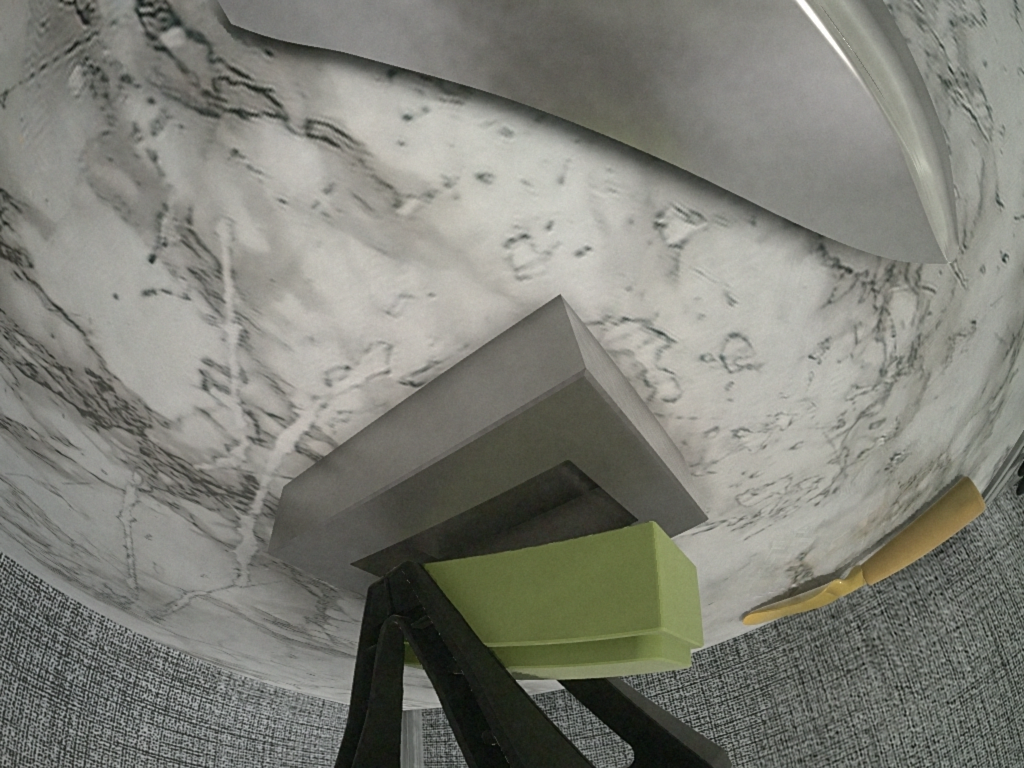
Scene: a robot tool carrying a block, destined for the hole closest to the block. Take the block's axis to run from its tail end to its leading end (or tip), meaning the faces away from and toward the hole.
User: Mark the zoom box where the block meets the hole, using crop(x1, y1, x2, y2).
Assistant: crop(240, 198, 810, 768)
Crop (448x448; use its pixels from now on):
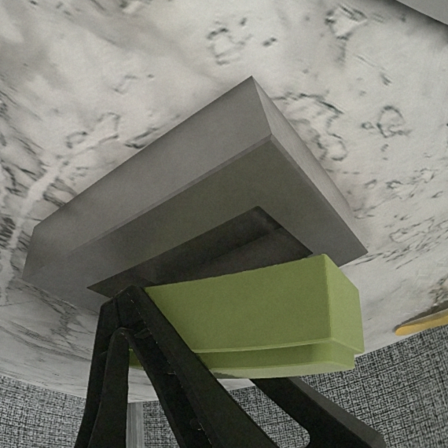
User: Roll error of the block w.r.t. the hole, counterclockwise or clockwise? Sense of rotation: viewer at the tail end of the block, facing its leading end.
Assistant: Clockwise
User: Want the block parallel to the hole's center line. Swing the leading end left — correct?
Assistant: Yes
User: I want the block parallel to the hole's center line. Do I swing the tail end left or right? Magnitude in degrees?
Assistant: Right, 9 deg
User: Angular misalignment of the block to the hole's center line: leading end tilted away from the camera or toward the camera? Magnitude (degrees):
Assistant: Toward, 6 deg
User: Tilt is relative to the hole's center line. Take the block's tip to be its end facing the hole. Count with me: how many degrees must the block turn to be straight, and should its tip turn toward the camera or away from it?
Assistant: 6 degrees, away from the camera.
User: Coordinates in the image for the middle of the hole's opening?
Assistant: [194, 275]
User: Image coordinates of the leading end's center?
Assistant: [236, 295]
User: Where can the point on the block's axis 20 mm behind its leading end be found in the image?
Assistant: [233, 363]
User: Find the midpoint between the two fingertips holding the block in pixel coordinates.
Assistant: [163, 308]
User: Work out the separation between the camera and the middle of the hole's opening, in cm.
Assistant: 10.8 cm
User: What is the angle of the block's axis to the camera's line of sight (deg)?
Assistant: 72 deg
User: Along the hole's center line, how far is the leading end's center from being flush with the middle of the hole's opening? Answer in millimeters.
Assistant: 8 mm
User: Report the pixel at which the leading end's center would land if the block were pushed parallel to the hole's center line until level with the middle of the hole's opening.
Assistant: [233, 270]
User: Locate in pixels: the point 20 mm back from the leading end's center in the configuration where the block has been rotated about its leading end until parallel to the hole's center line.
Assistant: [246, 361]
